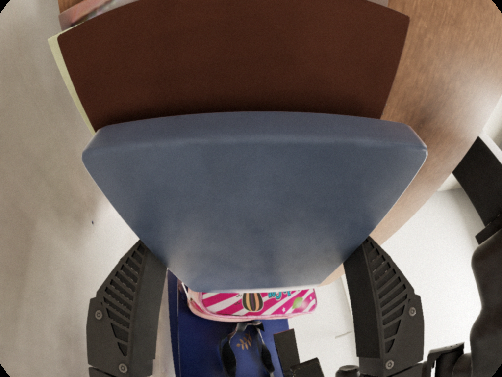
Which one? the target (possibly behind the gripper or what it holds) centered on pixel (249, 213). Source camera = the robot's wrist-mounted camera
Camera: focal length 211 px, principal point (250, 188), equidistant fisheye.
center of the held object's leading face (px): (255, 240)
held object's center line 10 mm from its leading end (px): (256, 257)
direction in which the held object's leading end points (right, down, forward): [-0.02, -0.76, 0.65]
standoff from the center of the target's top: 0.0109 m
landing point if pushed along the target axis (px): (253, 222)
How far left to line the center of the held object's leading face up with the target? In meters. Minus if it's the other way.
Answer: 0.0011
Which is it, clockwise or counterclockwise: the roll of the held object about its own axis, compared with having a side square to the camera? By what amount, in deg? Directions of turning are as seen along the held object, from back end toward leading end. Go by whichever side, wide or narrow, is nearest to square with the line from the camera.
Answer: 2° clockwise
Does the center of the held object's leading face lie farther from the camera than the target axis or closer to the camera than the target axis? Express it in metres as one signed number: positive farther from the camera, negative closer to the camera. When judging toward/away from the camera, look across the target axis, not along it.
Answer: 0.0105
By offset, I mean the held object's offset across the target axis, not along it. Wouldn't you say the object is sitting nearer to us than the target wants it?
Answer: No
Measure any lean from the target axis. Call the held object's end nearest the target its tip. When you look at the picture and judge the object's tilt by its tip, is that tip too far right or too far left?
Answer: The tip is too far right.
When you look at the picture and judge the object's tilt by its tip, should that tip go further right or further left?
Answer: The tip should go further left.
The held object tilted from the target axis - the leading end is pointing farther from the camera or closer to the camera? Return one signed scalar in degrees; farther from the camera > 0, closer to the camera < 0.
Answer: 1
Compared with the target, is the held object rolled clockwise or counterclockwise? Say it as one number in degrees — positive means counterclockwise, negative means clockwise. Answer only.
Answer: -1
